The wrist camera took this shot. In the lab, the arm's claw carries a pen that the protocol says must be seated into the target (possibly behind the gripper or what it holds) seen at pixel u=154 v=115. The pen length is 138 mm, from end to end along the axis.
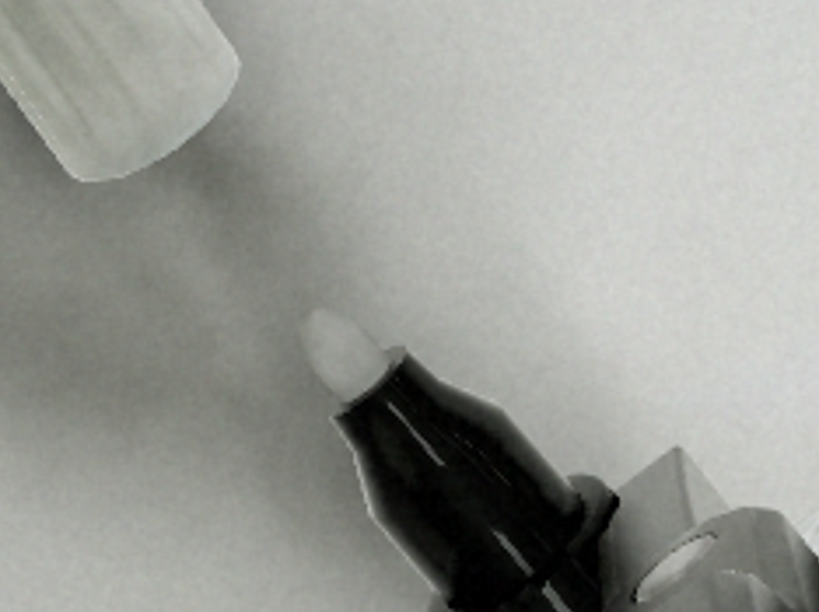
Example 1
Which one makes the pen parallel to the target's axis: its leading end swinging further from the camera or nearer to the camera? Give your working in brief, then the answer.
Leading end at (305, 311)
20 mm back along its center line: (503, 538)
If it were straight, that would be at (458, 525)
The difference has a component of 46.4 px nearer to the camera
At about 8.81 px/mm, that's 46.4 / 8.81 = 5.3 mm
Its tail end leans asin(5.3 / 20) = 15° that way, so its leading end points further from the camera
=> nearer
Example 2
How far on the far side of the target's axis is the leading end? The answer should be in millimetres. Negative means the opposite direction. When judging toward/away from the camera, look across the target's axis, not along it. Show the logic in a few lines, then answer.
Leading end at (305, 311), target at (154, 115)
Gap along the axis ≈ 12.8 mm
Pushed straight in, it lands at (199, 161)
Its miss has a component of 63.9 px nearer to the camera
Scale that way ≈ 6.45 px/mm
Offset = 63.9 / 6.45 = 9.9 mm
=> -9.9
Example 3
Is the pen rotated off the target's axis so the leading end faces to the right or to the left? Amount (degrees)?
left, 5°
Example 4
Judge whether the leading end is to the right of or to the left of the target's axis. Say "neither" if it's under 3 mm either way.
neither
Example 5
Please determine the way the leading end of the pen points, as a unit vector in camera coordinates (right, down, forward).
[-0.64, -0.74, -0.18]
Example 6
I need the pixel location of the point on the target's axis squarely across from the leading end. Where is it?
(256, 258)
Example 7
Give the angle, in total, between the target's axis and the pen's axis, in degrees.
16°
